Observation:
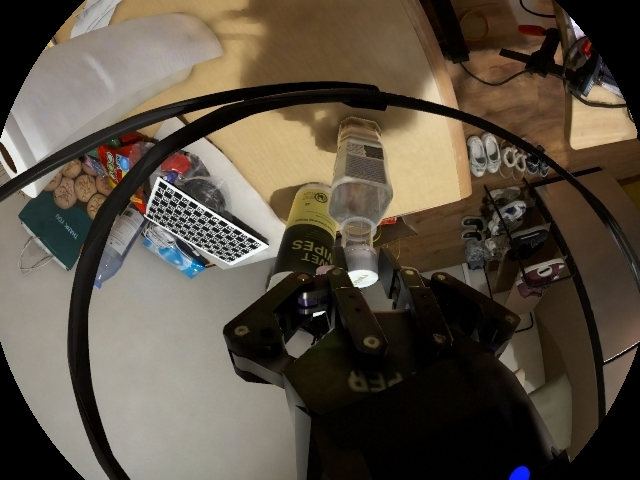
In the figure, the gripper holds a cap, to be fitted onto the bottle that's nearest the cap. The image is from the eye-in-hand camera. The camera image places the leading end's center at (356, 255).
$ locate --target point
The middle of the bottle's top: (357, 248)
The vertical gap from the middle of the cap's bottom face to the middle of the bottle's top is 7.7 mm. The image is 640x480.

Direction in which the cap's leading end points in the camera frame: [0.00, -0.79, 0.61]
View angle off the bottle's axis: 53 degrees

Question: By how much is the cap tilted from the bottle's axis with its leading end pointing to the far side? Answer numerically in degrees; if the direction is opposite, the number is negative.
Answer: -2

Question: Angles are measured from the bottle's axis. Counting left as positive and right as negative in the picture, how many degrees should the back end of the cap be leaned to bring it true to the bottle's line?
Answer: 8°

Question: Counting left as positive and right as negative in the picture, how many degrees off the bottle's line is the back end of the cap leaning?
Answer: -8°

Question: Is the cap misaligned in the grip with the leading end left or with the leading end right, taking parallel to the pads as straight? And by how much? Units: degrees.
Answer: Left, 1 degree
